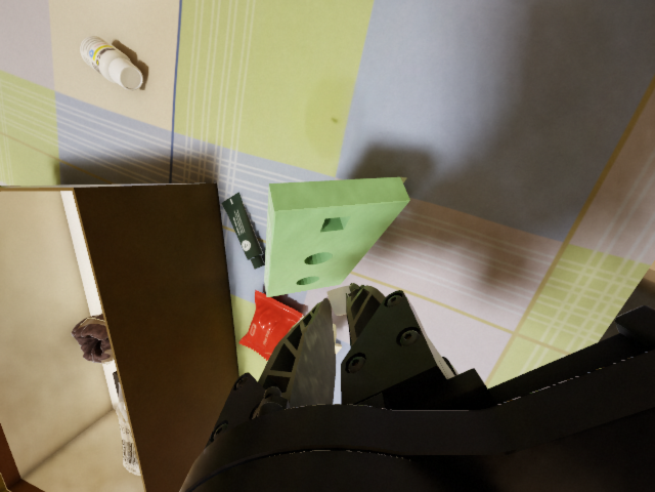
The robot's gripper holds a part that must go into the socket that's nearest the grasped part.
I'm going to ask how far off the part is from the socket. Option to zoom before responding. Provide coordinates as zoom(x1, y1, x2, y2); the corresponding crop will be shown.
zoom(270, 210, 390, 330)
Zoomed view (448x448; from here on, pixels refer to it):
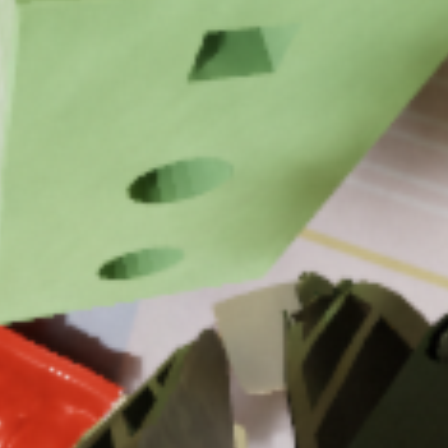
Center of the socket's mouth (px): [180, 181]
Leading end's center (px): [261, 293]
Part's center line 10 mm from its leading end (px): [278, 360]
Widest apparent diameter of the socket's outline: 110 px
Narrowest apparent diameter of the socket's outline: 39 px
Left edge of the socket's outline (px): [127, 195]
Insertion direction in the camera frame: [-0.24, -0.89, 0.39]
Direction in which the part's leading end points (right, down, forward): [-0.24, -0.93, 0.26]
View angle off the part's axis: 84°
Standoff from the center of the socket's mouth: 21.4 mm
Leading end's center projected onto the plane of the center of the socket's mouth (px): [226, 164]
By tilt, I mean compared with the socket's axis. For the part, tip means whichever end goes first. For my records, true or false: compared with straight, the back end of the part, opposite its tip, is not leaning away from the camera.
False
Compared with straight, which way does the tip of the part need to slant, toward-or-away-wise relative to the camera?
Away from the camera
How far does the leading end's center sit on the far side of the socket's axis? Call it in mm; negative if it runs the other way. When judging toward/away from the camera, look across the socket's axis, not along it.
-2.1
